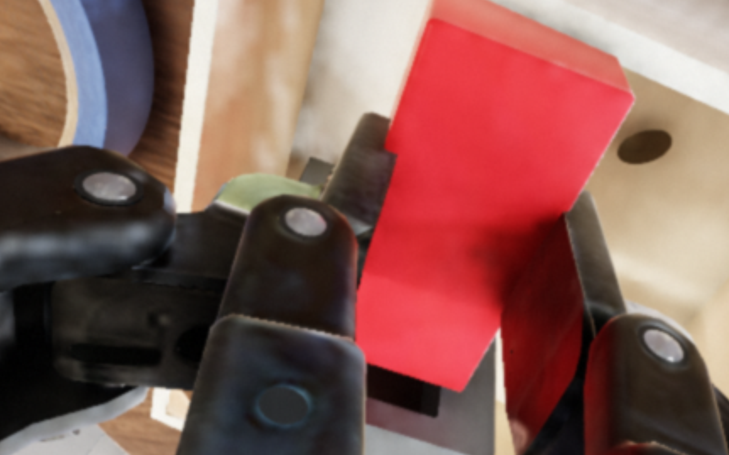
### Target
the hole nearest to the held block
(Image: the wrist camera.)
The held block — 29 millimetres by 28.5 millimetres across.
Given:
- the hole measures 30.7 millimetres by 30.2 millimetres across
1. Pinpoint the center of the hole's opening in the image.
(371, 341)

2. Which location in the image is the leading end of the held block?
(397, 323)

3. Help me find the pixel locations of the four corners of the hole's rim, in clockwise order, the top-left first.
(314, 274), (448, 318), (438, 419), (279, 369)

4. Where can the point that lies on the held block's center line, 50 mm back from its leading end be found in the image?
(502, 88)

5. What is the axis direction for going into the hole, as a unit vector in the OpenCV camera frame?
[-0.29, 0.69, 0.67]

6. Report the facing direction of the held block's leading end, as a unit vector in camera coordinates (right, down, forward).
[-0.30, 0.68, 0.66]

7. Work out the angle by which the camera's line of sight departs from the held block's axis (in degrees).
51°

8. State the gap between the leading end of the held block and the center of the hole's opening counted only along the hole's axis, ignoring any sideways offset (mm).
3.8 mm

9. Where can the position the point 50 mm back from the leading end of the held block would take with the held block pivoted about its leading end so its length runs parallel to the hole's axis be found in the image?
(497, 86)

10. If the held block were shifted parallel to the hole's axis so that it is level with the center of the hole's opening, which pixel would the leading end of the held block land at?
(391, 336)

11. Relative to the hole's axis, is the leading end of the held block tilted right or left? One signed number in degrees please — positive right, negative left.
-1

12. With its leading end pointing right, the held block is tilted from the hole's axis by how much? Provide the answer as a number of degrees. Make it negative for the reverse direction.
-1

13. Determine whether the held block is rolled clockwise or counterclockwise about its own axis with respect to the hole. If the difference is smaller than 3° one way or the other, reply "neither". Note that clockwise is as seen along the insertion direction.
neither

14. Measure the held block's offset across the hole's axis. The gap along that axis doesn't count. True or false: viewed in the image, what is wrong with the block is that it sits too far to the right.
True

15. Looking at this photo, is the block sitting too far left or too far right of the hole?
It's sitting too far right.

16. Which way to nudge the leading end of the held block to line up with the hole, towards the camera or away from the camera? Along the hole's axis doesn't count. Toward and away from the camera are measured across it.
towards

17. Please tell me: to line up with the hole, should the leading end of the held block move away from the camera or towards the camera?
towards

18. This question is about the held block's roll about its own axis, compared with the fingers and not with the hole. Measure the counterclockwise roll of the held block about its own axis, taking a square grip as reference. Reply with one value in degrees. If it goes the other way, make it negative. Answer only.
1
